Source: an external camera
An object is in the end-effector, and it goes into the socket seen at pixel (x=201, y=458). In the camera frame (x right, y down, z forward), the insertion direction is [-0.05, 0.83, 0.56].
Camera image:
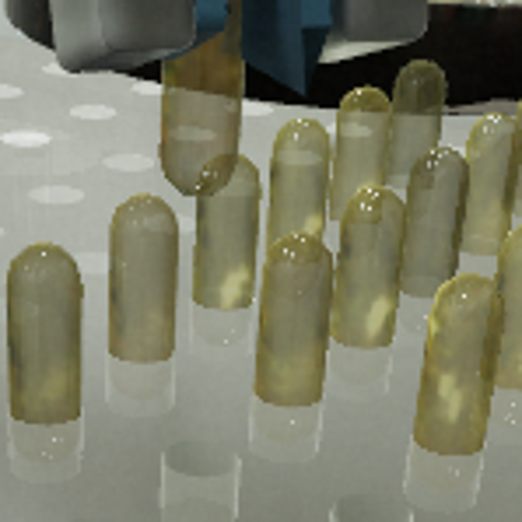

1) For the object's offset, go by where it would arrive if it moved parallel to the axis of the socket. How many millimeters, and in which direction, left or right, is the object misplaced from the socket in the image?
1 mm, left

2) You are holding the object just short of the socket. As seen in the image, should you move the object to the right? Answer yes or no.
Yes
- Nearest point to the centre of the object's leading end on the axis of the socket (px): (213, 233)

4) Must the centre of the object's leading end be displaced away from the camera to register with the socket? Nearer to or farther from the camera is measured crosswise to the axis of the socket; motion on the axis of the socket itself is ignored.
No

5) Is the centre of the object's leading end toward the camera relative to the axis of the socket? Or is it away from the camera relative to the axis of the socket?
Away
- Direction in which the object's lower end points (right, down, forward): [-0.06, 0.80, 0.60]
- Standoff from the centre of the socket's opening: 0.019 m
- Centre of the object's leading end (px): (196, 195)
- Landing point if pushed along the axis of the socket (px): (186, 411)
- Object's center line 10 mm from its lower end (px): (204, 67)
